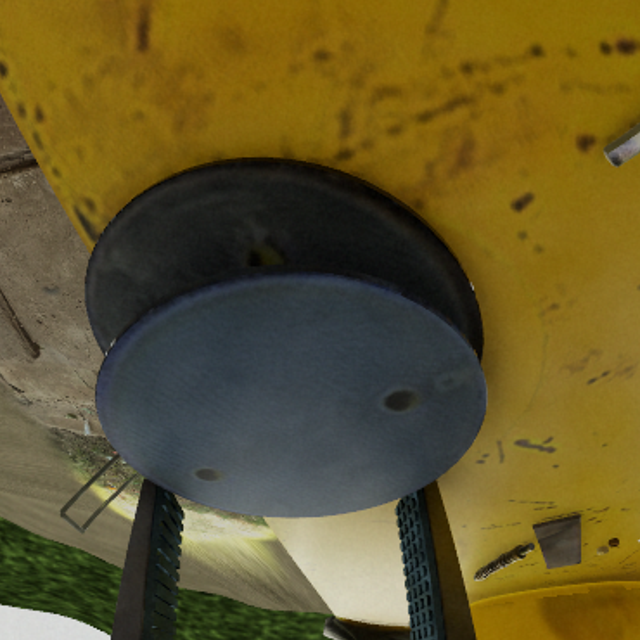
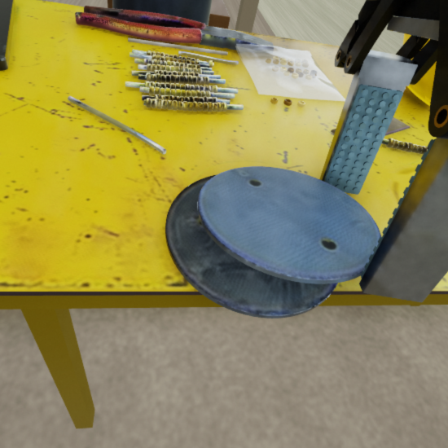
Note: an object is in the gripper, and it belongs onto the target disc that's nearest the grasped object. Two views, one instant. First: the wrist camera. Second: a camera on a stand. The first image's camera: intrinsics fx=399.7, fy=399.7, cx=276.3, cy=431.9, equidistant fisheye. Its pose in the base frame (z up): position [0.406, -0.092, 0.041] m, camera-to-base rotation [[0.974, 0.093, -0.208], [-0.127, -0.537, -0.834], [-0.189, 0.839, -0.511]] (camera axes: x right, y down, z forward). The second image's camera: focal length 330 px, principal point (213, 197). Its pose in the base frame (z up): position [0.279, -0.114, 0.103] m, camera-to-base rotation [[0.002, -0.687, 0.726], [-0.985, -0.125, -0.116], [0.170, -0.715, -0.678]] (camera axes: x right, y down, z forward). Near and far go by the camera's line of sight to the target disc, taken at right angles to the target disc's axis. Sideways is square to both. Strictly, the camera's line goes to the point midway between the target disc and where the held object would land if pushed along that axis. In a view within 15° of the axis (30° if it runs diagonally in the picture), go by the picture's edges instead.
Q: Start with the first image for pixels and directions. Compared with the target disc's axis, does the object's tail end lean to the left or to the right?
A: Right
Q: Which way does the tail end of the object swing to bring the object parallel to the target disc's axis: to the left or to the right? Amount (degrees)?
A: Left, 9°
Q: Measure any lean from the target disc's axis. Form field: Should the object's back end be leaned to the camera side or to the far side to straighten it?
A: The back end should be leaned 4° to the far side.
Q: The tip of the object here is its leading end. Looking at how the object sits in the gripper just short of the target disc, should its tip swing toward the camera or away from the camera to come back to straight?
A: Its tip should swing 4° toward the camera.
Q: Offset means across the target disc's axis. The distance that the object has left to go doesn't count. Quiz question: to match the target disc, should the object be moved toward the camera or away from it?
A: Toward it
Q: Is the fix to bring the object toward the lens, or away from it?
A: Toward the lens, 12.0 mm.
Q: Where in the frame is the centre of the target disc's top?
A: (271, 362)
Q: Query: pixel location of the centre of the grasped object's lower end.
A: (291, 434)
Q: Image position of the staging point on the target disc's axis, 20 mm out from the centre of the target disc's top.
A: (250, 441)
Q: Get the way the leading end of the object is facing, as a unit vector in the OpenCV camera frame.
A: [0.02, -0.82, 0.57]
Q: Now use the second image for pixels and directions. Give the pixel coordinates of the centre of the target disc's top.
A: (255, 230)
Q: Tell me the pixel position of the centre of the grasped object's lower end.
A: (286, 214)
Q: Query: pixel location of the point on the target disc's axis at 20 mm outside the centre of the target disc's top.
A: (266, 201)
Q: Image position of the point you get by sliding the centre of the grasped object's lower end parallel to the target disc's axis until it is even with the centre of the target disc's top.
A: (280, 226)
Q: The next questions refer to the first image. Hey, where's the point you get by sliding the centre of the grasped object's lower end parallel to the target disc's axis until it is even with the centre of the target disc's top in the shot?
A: (297, 401)
